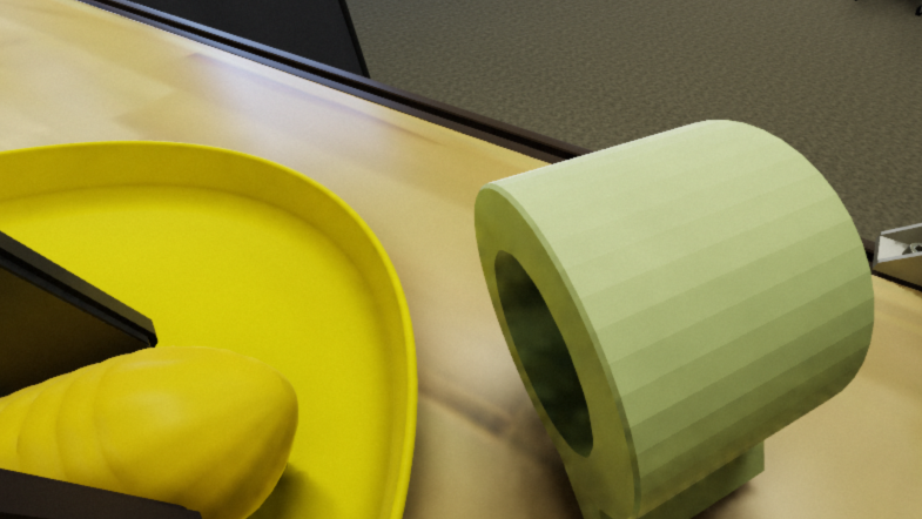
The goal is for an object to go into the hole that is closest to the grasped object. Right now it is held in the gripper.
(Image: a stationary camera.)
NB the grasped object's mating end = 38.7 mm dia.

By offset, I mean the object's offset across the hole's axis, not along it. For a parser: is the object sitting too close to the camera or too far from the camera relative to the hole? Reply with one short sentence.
It is too far from the camera.

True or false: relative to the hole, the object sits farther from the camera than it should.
True

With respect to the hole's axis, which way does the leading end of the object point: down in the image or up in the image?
Up

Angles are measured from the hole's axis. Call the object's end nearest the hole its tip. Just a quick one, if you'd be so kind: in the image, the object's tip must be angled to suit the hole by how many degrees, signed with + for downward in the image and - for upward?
+7°

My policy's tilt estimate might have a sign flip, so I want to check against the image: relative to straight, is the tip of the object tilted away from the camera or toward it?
The tip is tilted toward the camera.

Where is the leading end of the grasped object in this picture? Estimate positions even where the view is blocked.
[287, 387]

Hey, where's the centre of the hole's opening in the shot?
[537, 353]

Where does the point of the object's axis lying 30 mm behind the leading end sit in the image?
[121, 474]

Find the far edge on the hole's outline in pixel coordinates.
[518, 354]

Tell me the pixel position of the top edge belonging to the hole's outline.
[496, 253]

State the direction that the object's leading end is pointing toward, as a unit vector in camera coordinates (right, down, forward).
[0.86, -0.48, 0.19]

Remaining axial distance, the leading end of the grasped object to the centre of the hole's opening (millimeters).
43.8 mm

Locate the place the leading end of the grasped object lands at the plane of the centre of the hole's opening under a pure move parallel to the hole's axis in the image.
[499, 304]

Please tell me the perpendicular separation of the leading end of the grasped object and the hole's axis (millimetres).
21.3 mm
